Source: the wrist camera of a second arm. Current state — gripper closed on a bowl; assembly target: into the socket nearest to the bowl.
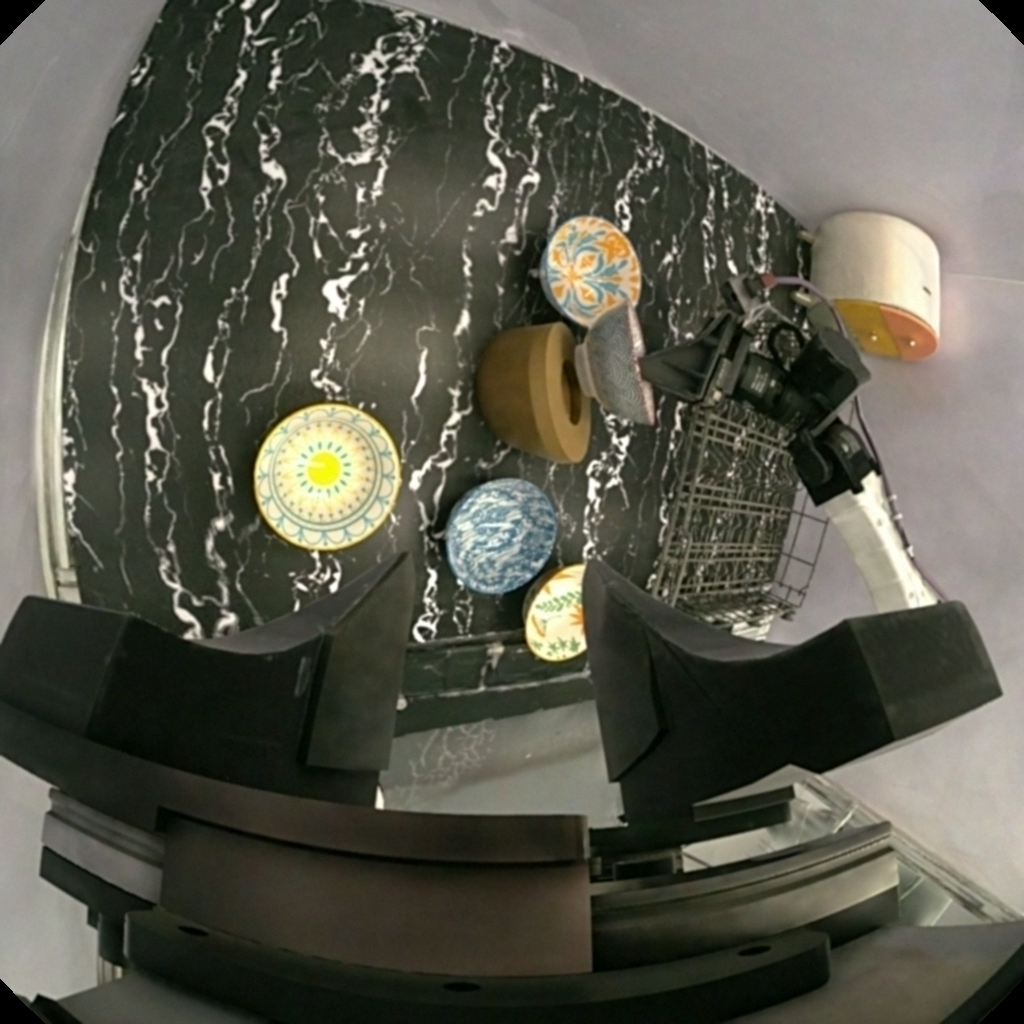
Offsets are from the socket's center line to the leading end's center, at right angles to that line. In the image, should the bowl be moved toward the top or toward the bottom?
Bottom

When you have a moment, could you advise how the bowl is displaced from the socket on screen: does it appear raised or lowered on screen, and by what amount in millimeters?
Raised, 18.0 mm

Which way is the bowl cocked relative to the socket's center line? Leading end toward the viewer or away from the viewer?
Toward

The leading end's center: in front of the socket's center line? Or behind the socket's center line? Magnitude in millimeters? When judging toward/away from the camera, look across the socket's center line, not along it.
Hard to tell from this view: somewhere between 1.0 mm in front and 13.0 mm behind. I'd look again from closer, or from another side.

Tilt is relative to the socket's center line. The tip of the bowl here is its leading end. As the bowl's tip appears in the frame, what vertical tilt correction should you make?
Tip tilted up

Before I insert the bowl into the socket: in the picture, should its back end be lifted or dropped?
Dropped
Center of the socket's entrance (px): [571, 391]
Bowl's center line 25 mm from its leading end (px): [607, 366]
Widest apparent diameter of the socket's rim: 68 px
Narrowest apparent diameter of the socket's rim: 19 px

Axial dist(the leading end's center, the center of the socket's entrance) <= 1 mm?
No
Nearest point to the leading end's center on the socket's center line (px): [581, 390]
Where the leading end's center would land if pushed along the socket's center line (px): [572, 372]
